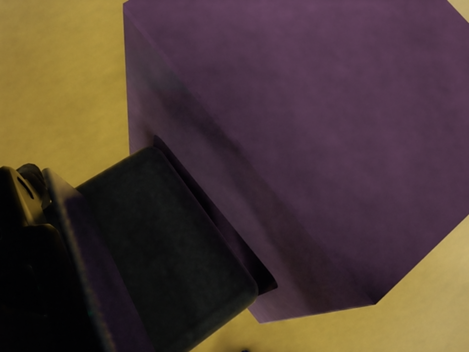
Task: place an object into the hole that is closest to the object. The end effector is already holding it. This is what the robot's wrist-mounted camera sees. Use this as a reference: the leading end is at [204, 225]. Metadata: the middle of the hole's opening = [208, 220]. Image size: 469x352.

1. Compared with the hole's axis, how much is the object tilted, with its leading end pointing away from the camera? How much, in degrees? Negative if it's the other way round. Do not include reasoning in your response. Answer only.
-1.4

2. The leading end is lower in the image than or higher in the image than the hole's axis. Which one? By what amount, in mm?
0 mm
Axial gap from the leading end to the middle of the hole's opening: 2 mm
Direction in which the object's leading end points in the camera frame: [0.80, -0.53, 0.29]
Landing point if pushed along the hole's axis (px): [209, 221]
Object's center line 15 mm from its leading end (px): [160, 255]
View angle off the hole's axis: 76.7°

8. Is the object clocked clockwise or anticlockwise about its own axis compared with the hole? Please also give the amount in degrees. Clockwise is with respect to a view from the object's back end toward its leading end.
Anticlockwise, 0.8°
